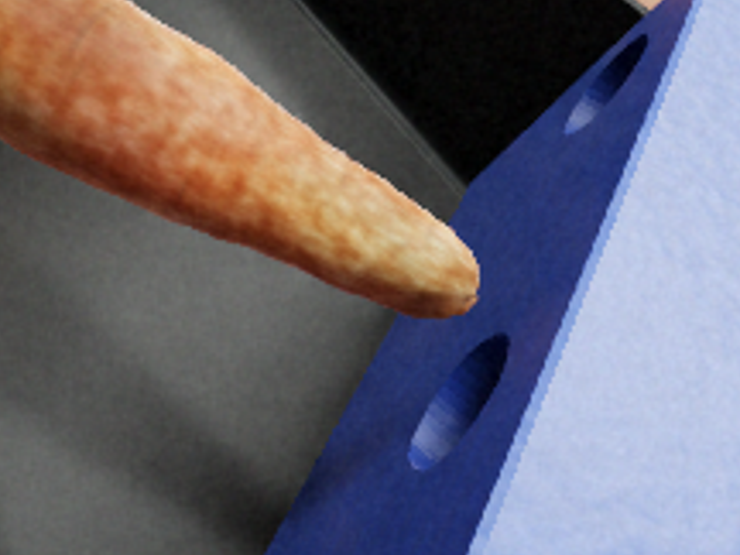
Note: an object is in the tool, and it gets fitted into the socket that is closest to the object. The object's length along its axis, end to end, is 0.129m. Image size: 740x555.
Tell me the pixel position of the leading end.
(479, 299)
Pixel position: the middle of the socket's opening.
(457, 400)
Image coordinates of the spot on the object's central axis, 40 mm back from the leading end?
(74, 82)
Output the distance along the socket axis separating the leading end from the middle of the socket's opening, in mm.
3.2 mm
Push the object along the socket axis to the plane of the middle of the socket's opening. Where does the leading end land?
(516, 325)
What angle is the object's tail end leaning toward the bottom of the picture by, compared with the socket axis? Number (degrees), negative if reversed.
8
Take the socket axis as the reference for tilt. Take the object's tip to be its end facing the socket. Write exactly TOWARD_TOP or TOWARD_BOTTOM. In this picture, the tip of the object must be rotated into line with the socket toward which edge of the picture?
TOWARD_BOTTOM
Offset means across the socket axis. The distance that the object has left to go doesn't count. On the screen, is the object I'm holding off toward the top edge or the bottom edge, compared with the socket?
top
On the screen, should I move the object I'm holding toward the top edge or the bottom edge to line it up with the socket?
bottom
